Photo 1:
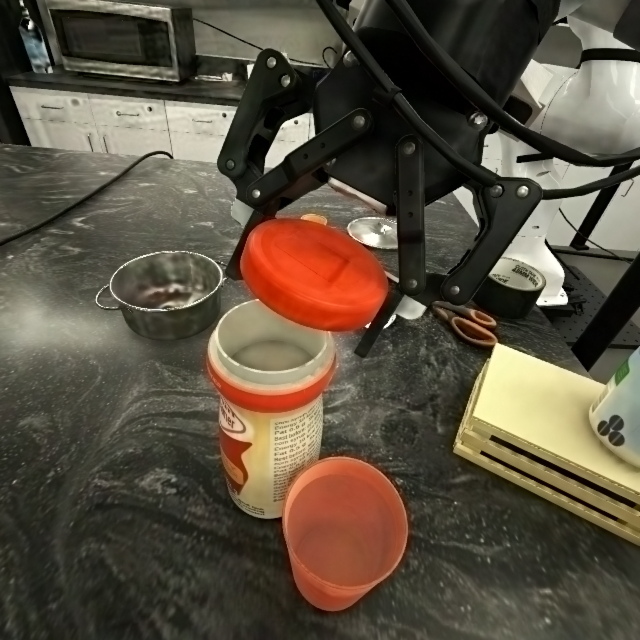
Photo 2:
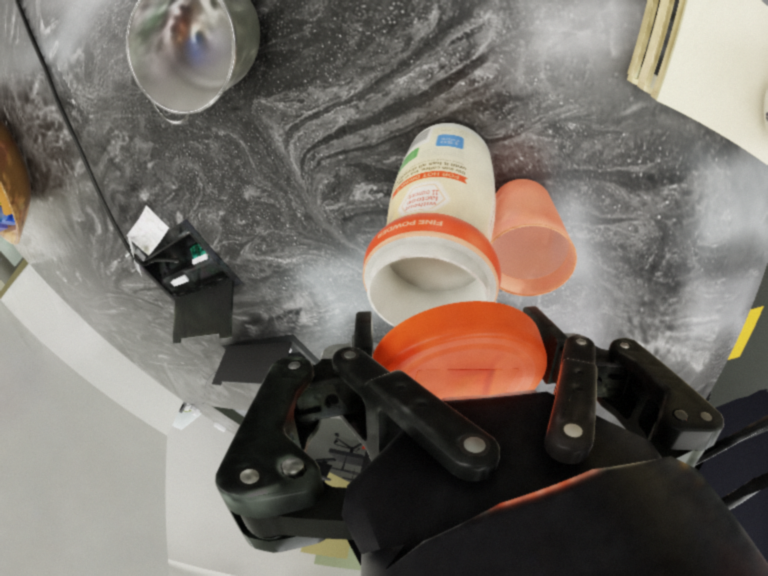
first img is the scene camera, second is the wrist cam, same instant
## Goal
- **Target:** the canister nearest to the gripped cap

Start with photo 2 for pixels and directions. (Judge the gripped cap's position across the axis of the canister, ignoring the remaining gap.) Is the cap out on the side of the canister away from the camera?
No

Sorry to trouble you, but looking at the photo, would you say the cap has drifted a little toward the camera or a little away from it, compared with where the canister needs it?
toward

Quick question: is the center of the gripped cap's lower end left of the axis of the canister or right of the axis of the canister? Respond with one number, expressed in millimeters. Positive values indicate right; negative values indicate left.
18.4

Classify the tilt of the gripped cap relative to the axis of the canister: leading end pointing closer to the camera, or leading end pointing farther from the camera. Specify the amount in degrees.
Farther, 5.0 degrees

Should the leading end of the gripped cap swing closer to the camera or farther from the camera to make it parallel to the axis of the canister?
Closer

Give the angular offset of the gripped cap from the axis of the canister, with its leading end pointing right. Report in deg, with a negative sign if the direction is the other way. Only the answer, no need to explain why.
-14.2

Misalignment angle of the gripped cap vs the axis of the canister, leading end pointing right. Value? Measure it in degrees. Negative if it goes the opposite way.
-14.2

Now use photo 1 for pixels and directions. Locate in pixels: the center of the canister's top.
[273, 331]

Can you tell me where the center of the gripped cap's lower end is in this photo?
[312, 279]

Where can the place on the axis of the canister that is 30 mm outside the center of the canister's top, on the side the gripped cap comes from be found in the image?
[273, 288]

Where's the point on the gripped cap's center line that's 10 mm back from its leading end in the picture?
[319, 263]

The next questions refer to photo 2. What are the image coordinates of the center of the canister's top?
[427, 301]

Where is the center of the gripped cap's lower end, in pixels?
[457, 362]

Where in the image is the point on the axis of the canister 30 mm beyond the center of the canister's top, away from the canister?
[418, 349]

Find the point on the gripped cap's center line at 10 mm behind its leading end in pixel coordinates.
[461, 381]

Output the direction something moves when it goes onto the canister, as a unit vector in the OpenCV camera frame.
[0.22, -0.72, 0.66]

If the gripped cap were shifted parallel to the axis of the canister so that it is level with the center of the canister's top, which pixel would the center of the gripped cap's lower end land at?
[464, 296]

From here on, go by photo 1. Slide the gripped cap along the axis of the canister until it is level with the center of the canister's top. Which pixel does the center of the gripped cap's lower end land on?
[307, 334]

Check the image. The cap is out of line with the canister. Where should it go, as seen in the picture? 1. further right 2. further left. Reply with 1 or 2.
2
